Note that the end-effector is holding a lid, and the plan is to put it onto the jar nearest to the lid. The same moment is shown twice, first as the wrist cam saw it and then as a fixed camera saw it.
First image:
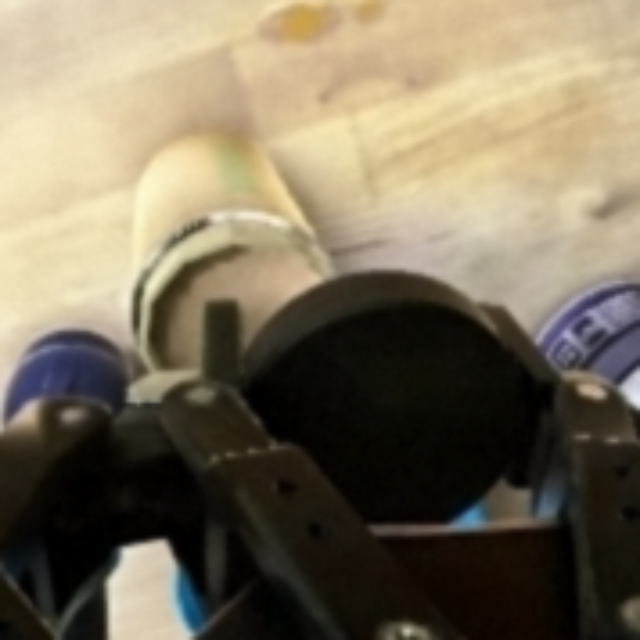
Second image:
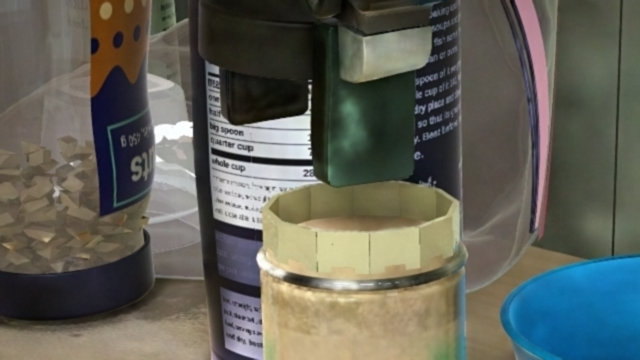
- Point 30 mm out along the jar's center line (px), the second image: (358, 74)
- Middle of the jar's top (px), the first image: (243, 335)
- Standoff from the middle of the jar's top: 31.5 mm
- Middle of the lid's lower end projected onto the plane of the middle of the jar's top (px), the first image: (337, 322)
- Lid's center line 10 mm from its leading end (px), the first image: (382, 428)
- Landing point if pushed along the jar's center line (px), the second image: (311, 186)
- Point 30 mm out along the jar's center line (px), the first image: (260, 410)
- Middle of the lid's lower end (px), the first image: (372, 397)
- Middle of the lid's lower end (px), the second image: (308, 53)
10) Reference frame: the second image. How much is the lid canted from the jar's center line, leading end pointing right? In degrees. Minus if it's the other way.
-2
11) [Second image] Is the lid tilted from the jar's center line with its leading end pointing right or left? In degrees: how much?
Left, 2°
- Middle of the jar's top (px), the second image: (360, 205)
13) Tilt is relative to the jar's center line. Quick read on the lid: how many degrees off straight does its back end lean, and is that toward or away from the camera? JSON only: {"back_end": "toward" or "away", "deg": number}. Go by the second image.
{"back_end": "toward", "deg": 4}
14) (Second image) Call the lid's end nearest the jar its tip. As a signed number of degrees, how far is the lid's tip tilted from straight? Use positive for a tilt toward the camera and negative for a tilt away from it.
-4°
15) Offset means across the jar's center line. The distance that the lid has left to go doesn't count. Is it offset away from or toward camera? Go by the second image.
Away
